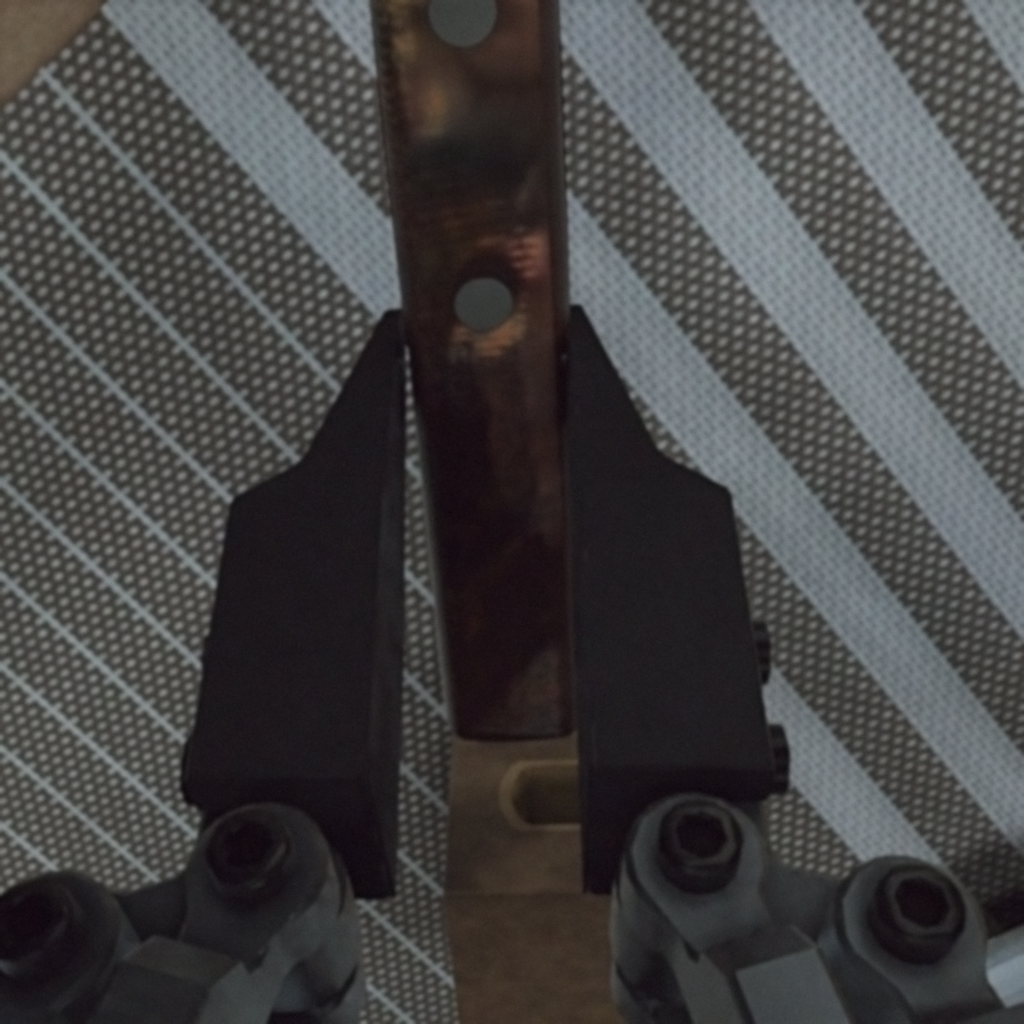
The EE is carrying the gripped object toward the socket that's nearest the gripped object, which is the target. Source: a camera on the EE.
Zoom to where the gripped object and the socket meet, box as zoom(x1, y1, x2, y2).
zoom(170, 410, 780, 1020)
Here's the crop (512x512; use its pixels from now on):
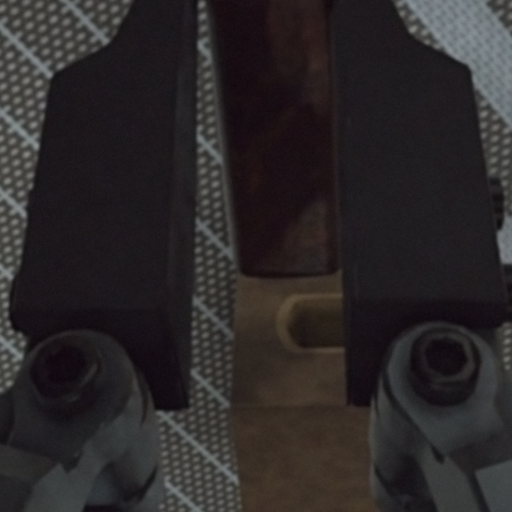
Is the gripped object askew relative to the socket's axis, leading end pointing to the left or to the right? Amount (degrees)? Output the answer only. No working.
0°
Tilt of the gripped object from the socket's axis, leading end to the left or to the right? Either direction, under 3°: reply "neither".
neither
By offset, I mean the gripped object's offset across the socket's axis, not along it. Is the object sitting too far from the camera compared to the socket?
No
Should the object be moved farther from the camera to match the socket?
Yes
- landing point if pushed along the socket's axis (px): (294, 332)
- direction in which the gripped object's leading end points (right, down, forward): [0.05, 0.80, 0.60]
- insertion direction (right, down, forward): [0.04, 0.80, 0.60]
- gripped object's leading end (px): (290, 261)
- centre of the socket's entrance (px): (342, 321)
